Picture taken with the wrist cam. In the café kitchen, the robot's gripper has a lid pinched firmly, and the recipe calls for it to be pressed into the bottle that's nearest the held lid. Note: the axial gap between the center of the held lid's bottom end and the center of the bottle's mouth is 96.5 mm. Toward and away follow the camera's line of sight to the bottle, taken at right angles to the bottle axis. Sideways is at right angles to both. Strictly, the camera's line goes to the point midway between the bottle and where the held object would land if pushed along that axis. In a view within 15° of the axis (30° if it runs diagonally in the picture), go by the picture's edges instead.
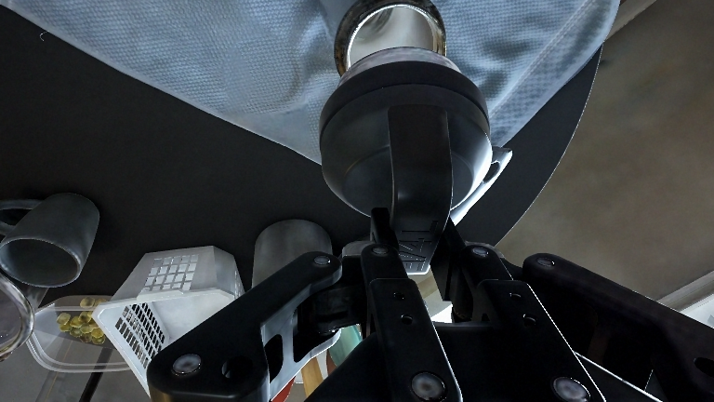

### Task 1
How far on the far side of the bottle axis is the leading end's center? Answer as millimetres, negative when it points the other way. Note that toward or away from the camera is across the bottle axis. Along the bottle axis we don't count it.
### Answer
-20
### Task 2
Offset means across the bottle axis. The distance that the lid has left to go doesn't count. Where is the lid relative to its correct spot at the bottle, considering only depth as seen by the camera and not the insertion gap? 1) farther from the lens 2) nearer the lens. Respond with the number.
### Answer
2
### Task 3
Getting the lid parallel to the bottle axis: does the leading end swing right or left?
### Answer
left
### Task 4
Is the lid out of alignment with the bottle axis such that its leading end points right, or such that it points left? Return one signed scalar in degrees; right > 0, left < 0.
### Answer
16
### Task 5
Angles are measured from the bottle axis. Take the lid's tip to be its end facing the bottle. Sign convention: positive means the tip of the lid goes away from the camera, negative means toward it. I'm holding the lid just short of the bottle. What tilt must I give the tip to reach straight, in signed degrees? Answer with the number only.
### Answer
9
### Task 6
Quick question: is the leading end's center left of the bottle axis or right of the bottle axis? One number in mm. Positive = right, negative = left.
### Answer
-13
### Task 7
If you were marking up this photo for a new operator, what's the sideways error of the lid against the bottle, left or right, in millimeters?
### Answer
Left, 13 mm
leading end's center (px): (399,106)
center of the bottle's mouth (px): (396,58)
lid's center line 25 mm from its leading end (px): (402,142)
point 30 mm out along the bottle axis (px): (406,74)
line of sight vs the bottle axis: 23 degrees
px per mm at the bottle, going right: 1.5
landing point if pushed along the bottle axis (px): (366,46)
